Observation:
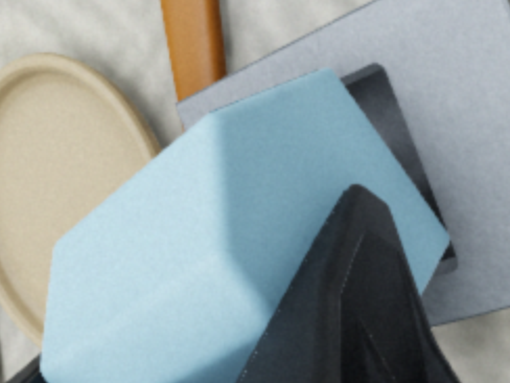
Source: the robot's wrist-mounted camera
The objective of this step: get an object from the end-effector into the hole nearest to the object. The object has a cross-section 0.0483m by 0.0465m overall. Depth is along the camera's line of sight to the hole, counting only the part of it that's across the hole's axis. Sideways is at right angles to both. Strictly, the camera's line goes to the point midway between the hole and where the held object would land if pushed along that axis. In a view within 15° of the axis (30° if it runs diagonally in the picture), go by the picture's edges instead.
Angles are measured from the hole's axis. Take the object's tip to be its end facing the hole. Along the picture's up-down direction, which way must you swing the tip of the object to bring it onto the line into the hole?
Downward
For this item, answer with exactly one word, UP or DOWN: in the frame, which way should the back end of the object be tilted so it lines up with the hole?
UP
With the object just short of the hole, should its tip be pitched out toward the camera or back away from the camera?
Out toward the camera
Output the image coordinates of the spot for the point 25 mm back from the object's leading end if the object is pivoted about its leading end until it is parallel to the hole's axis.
(255, 230)
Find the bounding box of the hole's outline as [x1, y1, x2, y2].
[223, 59, 461, 314]
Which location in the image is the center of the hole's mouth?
(334, 196)
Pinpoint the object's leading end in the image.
(316, 203)
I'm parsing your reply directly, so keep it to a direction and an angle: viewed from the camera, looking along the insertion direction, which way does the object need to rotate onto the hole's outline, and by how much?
clockwise 12°
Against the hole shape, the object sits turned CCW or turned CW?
CCW
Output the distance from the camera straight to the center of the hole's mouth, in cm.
17.7 cm
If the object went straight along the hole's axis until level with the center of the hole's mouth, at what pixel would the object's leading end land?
(333, 196)
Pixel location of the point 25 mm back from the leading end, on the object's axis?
(273, 240)
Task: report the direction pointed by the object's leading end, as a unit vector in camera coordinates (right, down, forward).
[0.38, -0.23, 0.89]
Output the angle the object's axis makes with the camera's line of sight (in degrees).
28
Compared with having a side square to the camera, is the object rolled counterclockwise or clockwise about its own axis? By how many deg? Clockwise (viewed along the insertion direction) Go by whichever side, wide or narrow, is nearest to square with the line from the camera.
6 degrees clockwise
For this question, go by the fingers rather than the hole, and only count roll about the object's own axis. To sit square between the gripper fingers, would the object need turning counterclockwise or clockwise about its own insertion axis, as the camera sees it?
Clockwise
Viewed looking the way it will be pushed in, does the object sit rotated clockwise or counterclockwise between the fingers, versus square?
counterclockwise
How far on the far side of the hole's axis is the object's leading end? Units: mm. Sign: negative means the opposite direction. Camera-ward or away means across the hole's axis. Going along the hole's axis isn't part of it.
0
